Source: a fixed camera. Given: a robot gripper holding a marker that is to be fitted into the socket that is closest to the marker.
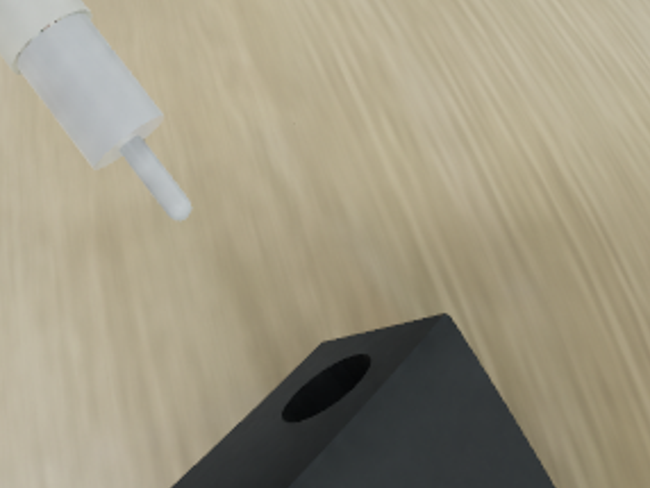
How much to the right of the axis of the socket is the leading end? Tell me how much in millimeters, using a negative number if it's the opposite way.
-1.4
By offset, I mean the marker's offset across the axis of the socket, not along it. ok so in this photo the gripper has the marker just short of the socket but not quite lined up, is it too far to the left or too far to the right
too far to the left
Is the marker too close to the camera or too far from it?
Too close
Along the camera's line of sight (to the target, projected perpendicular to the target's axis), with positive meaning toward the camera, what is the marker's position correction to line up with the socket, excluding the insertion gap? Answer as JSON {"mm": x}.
{"mm": -2.8}
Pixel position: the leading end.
(186, 218)
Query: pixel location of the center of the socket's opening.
(325, 387)
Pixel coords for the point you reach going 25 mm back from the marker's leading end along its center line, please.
(53, 42)
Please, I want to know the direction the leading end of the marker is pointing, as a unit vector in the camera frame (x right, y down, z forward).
[0.60, 0.79, 0.10]
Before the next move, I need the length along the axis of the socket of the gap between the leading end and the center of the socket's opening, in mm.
25.5 mm
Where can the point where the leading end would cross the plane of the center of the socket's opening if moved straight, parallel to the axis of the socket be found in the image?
(320, 400)
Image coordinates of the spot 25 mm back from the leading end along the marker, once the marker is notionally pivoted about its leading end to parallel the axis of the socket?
(54, 39)
